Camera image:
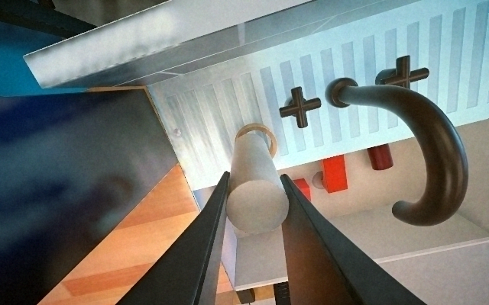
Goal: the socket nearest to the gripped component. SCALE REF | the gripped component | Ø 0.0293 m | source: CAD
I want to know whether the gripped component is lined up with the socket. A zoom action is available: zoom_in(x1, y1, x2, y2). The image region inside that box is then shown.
zoom_in(190, 90, 330, 230)
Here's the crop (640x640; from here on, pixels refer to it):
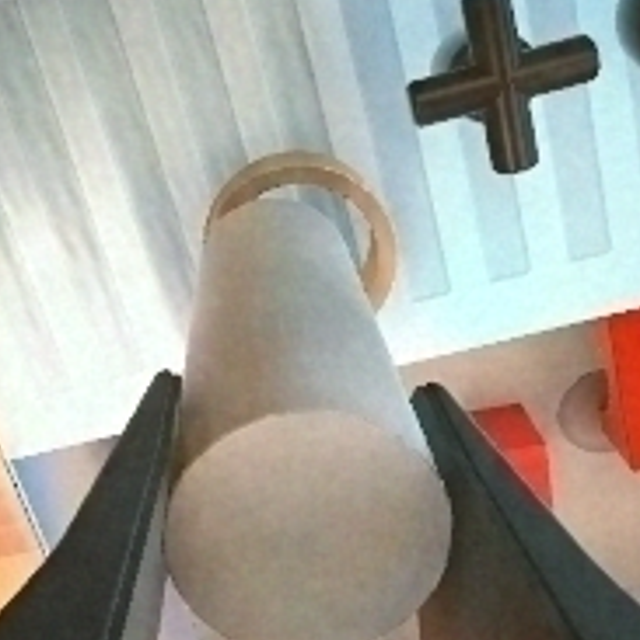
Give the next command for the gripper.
Shift the gripped component 5 mm to the right and 2 mm further from the camera. Then guide it straight in.
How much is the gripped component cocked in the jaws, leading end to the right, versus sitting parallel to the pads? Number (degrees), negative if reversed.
0
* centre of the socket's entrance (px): (299, 261)
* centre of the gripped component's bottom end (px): (273, 270)
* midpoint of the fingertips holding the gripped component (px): (286, 391)
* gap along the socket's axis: 10 mm
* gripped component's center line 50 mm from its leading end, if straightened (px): (282, 384)
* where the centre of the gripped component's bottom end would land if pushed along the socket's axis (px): (272, 254)
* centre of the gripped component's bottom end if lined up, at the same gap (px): (302, 278)
